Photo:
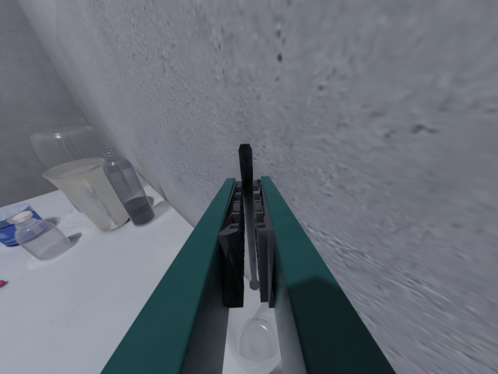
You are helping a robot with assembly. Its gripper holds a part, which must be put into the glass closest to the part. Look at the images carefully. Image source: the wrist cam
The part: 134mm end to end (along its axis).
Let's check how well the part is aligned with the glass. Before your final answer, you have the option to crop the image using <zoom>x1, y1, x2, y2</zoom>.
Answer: <zoom>160, 204, 330, 374</zoom>
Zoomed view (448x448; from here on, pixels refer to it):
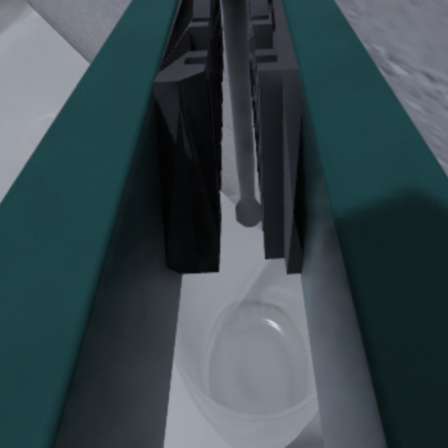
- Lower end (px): (249, 225)
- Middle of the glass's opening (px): (255, 286)
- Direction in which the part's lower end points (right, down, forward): [0.05, 0.82, 0.57]
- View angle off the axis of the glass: 19°
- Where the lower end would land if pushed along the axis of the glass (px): (252, 269)
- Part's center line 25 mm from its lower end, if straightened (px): (247, 185)
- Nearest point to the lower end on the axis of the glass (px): (252, 243)

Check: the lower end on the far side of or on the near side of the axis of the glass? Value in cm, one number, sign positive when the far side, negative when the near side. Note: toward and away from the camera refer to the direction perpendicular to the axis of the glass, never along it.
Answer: 0.55

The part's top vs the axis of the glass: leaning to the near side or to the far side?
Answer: Near side

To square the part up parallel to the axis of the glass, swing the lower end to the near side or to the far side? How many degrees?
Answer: 2° to the near side
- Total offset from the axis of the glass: 0.56 cm
